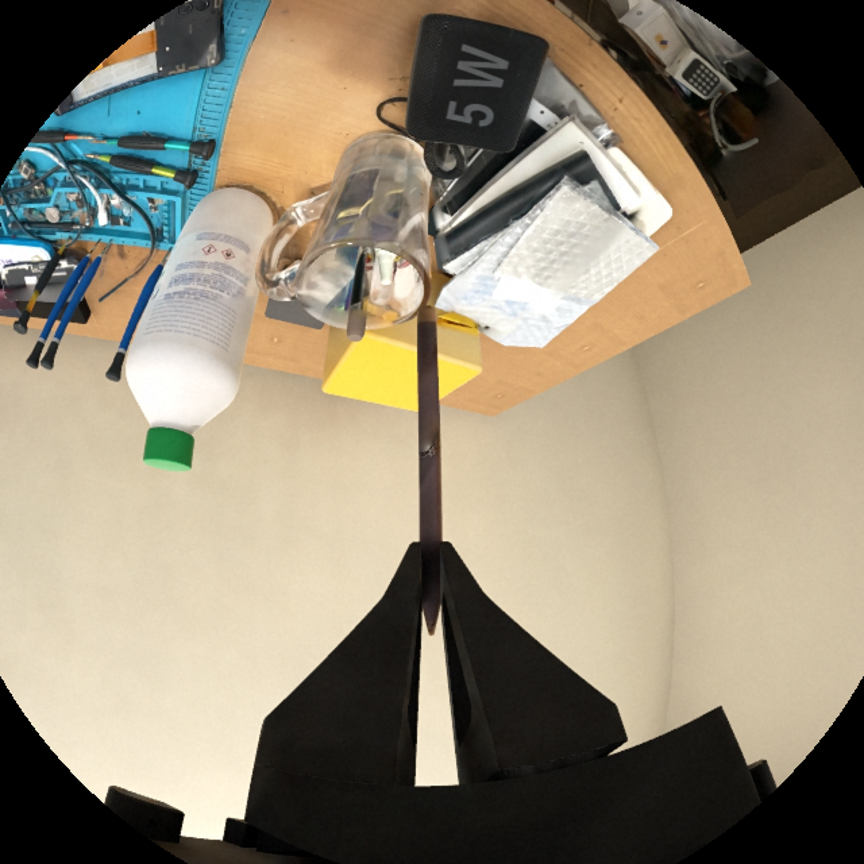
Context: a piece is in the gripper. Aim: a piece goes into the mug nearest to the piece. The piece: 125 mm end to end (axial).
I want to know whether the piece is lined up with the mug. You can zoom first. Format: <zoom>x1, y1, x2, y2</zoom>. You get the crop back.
<zoom>160, 20, 620, 480</zoom>
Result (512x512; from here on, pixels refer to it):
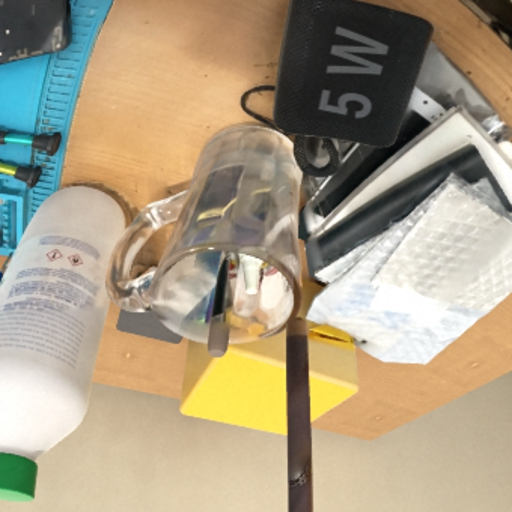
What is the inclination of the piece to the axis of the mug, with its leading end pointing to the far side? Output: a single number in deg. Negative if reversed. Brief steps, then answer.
Leading end at x=296, y=321
50 mm back along its center line: x=298, y=445
If it were straight, that would be at x=299, y=444
The difference has a component of 0.9 px to the far side
At about 1.19 px/mm, that's 0.9 / 1.19 = 0.8 mm
Its tail end leans asin(0.8 / 50) = 1° that way, so its leading end points to the near side
So: -1
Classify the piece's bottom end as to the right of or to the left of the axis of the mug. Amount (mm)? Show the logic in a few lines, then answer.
Leading end at x=296, y=321, mug at x=224, y=303
Gap along the axis ≈ 29.3 mm
Pushed straight in, it lands at x=295, y=269
Its miss has a component of 69.2 px right
Scale that way ≈ 2.26 px/mm
Offset = 69.2 / 2.26 = 30.6 mm
So: 30.6 mm right
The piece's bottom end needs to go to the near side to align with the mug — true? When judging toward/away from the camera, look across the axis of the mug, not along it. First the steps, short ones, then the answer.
Leading end at x=296, y=321, mug at x=224, y=303
Gap along the axis ≈ 29.3 mm
Pushed straight in, it lands at x=295, y=269
Its miss has a component of 36.2 px to the near side
Scale that way ≈ 1.54 px/mm
Offset = 36.2 / 1.54 = 23.5 mm
So: no
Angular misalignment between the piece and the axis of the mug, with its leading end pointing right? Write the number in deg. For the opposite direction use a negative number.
0
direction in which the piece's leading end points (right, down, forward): [-0.02, -0.95, 0.31]
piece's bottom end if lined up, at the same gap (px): x=218, y=353
